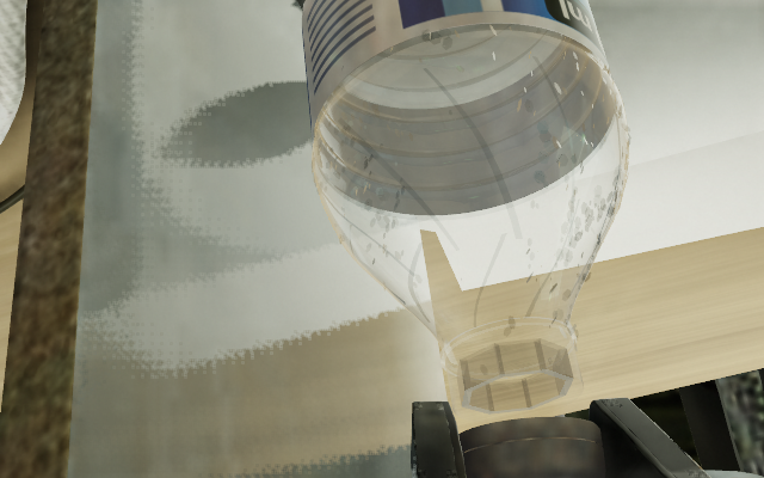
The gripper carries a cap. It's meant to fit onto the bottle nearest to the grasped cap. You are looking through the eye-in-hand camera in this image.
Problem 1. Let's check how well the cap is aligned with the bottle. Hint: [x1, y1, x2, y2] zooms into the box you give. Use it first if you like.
[470, 258, 690, 478]
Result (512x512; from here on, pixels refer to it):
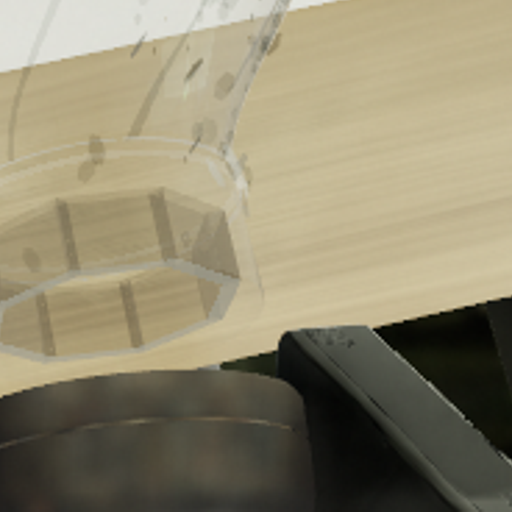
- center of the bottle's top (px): [108, 314]
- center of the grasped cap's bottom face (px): [127, 412]
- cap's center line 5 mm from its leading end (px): [135, 477]
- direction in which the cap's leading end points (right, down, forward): [-0.06, -0.90, 0.43]
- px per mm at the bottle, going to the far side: 4.5

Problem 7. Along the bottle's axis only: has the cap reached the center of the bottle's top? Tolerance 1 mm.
no
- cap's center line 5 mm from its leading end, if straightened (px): [140, 475]
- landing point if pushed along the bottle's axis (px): [108, 321]

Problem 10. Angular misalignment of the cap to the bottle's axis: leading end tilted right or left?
right

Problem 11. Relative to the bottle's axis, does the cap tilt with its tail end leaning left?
yes

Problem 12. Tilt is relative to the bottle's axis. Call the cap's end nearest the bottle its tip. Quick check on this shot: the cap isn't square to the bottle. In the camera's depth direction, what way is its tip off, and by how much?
Toward the camera, 5°

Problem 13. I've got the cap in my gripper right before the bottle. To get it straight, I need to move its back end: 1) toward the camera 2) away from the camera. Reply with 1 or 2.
1
